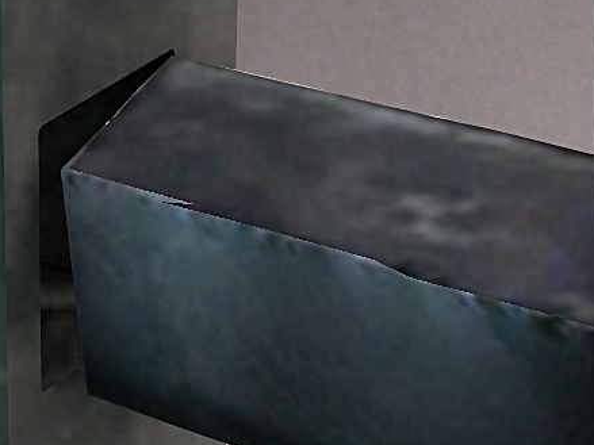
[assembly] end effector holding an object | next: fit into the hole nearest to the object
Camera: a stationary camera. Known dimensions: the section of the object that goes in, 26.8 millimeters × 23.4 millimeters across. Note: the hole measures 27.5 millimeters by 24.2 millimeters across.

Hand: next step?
Turn the object 12 degrees clockwise, as seen from its tail end. Then guide it straight in.
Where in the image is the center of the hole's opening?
[108, 218]
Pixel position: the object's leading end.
[124, 224]
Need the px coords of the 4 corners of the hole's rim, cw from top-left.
[38, 127], [174, 47], [171, 299], [41, 394]
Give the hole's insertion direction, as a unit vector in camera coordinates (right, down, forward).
[-0.85, -0.25, 0.46]
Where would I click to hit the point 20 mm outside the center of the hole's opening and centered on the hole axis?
[290, 267]
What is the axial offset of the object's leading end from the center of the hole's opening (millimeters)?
1.9 mm
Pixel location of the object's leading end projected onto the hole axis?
[125, 223]
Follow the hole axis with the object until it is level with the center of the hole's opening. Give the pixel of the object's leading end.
[107, 220]
